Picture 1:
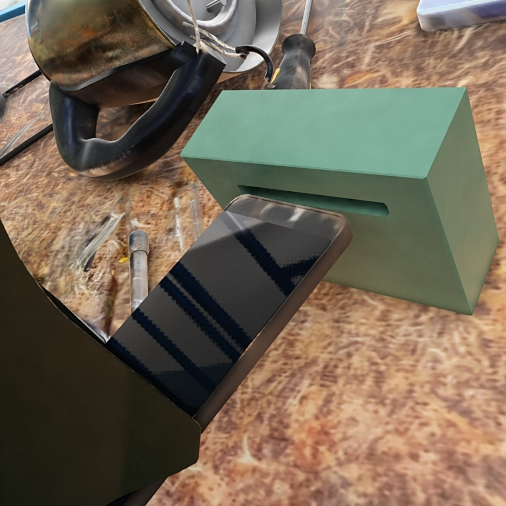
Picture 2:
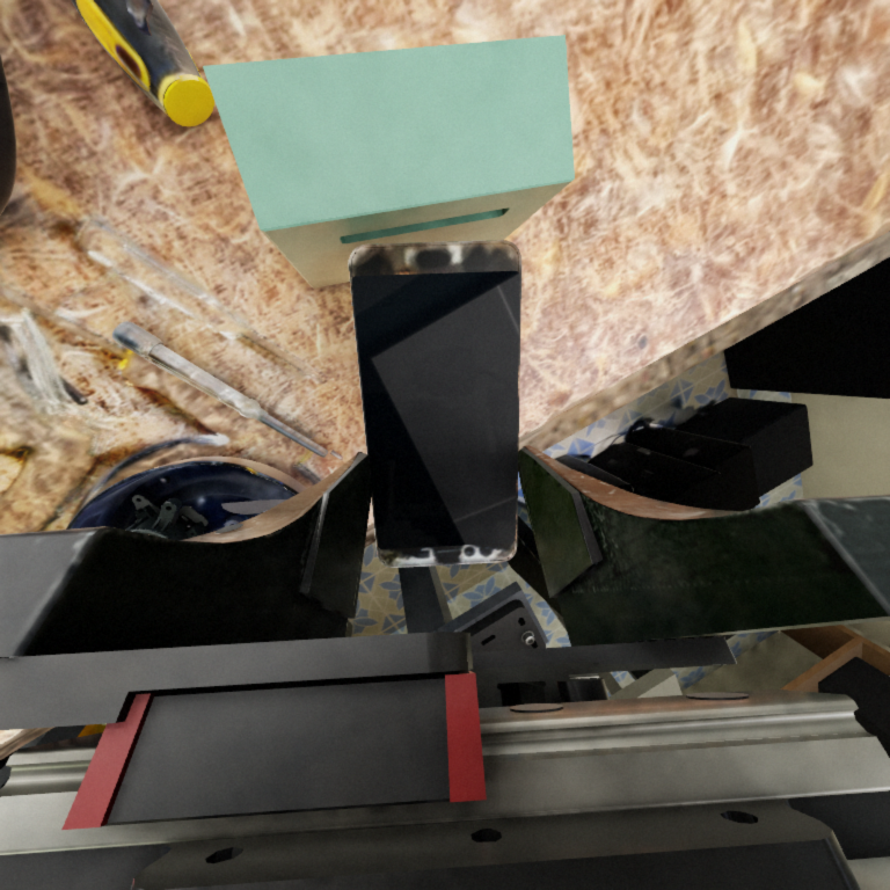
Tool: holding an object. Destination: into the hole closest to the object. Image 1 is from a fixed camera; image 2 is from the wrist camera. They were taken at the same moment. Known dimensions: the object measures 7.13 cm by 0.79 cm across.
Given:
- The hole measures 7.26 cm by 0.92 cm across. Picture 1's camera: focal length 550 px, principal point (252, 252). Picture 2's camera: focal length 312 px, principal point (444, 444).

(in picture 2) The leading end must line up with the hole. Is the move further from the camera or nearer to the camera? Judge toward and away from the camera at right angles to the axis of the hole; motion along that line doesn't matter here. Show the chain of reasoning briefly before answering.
Picture 2: leading end at (434, 244), hole at (426, 225)
Picture 1: leading end at (294, 208), hole at (307, 199)
Let g be the gap along the axis, d the offset away from picture 2's camera, and s the offset to the right in picture 2
s ≈ 1.8 mm
In picture 2 it looks 6.8 mm out along the axis: 0.96 g + 0.28 d = 6.8
In picture 1 it looks -3.1 mm across the axis (right is positive): 0.79 d + 0.61 s = -3.1
Solving: g = 8.6 mm, d = -5.3 mm
Answer: further
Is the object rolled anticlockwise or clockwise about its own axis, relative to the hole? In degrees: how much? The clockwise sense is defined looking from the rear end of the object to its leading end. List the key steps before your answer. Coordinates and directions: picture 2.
Across its leading end, its midline runs from (356, 246) to (512, 242)
Matched to the hole, that would run from (354, 241) to (507, 247)
So it's rolled about 11° anticlockwise
Answer: 11° anticlockwise
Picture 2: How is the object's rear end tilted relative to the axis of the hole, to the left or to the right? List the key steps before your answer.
Leading end at (434, 244)
50 mm back along its center line: (439, 369)
If it were straight, that would be at (458, 366)
The difference has a component of 18.9 px to the left
At about 2.2 px/mm, that's 18.9 / 2.2 = 8.6 mm
Its rear end leans asin(8.6 / 50) = 10° that way, so its leading end points to the right
Answer: left
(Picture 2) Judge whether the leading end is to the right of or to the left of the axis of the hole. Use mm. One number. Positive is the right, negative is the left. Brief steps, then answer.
Leading end at (434, 244), hole at (426, 225)
Gap along the axis ≈ 8.6 mm
Pushed straight in, it lands at (430, 220)
Its miss has a component of 4.3 px to the right
Scale that way ≈ 2.44 px/mm
Offset = 4.3 / 2.44 = 1.8 mm
Answer: 1.8
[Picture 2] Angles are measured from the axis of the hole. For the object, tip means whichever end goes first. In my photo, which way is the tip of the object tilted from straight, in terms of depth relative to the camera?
Away from the camera
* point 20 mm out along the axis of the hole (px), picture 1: (286, 238)
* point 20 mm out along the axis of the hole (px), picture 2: (437, 278)
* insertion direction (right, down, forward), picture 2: [-0.21, -0.92, -0.32]
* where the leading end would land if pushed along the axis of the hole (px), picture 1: (303, 191)
